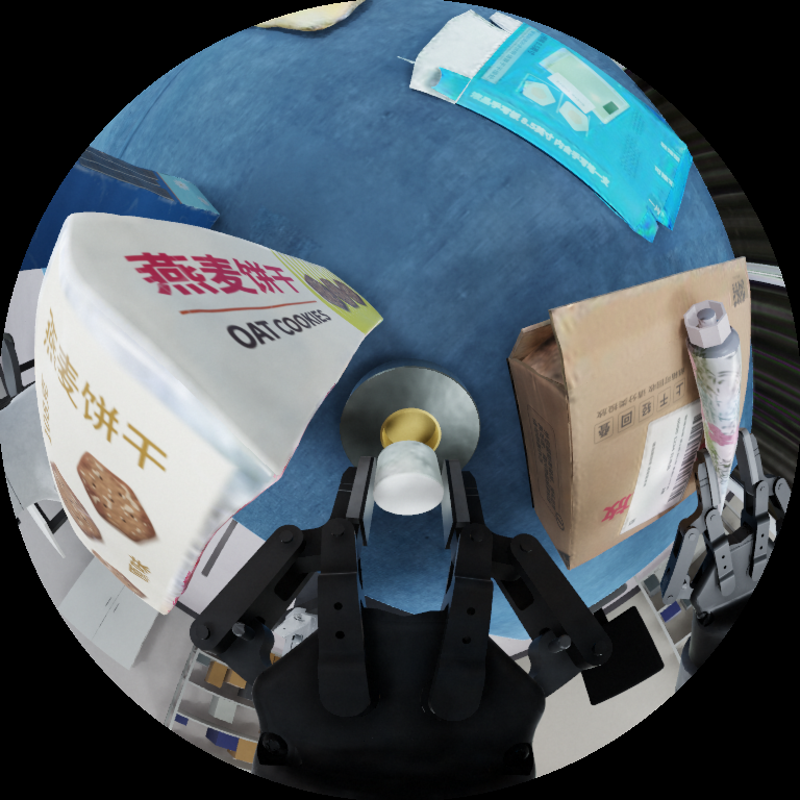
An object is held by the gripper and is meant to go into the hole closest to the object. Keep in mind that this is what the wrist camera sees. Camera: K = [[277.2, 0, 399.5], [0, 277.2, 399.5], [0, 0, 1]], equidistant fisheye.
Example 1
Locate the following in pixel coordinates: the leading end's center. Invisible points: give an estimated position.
(407, 461)
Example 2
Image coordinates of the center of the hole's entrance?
(410, 436)
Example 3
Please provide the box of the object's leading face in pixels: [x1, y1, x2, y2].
[377, 439, 436, 479]
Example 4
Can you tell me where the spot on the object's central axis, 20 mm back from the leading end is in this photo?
(408, 491)
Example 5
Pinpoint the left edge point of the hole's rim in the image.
(382, 437)
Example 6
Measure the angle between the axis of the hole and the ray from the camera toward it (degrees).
29°
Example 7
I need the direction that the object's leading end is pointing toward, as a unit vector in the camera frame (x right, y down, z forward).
[-0.01, -0.57, 0.82]
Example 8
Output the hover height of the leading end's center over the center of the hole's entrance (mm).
27.1 mm
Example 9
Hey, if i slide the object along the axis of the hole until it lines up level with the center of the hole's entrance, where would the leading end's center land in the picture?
(406, 436)
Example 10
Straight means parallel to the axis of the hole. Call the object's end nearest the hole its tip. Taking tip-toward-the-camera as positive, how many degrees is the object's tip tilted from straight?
13 degrees
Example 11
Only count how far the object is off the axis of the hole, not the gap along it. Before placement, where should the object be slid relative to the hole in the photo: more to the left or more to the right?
It should be slid more to the right.
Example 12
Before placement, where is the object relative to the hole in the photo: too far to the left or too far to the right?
It's too far to the left.
